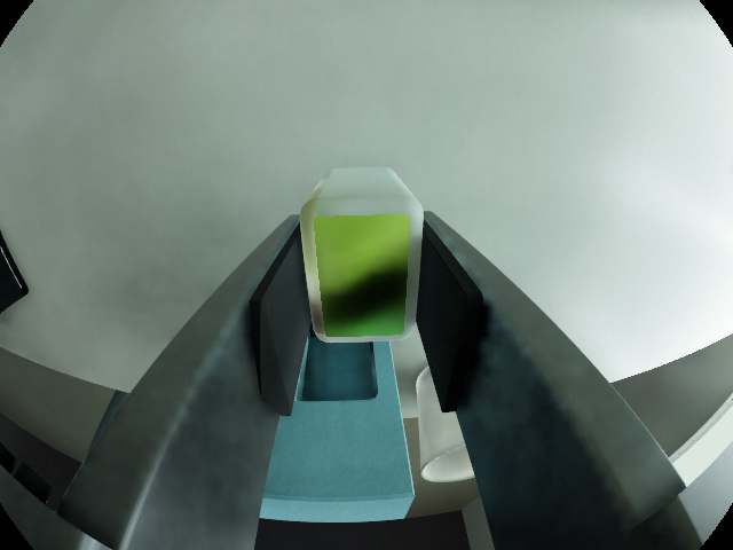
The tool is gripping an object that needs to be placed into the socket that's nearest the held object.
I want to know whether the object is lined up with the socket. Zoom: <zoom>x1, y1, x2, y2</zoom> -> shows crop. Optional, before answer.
<zoom>200, 120, 610, 530</zoom>
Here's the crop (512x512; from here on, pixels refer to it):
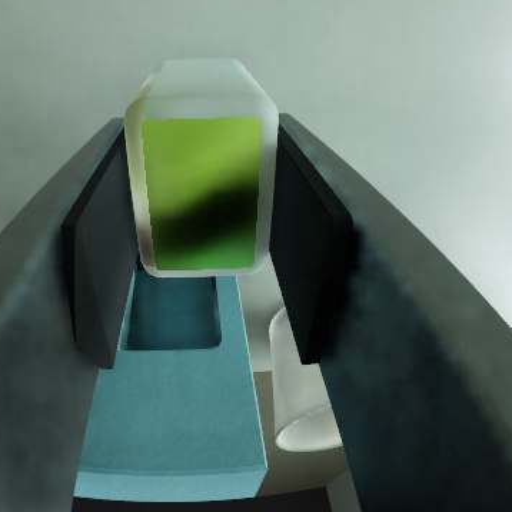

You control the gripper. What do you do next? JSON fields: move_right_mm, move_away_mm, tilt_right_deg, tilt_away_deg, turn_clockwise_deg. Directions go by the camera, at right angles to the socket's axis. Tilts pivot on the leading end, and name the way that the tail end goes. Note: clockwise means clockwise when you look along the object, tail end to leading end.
{"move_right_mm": -13.3, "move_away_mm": 5.3, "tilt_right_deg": 0, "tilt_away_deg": -3, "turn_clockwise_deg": -1}
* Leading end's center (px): [202, 216]
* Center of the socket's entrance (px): [166, 277]
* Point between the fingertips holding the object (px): [201, 171]
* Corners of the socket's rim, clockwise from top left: [128, 226], [209, 223], [222, 347], [106, 350]
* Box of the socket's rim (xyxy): [106, 223, 222, 350]
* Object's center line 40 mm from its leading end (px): [199, 85]
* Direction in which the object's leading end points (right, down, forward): [0.02, 0.88, 0.47]
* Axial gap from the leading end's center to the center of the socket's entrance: 29.6 mm
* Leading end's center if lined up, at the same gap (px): [159, 209]
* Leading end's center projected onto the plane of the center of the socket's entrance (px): [204, 285]
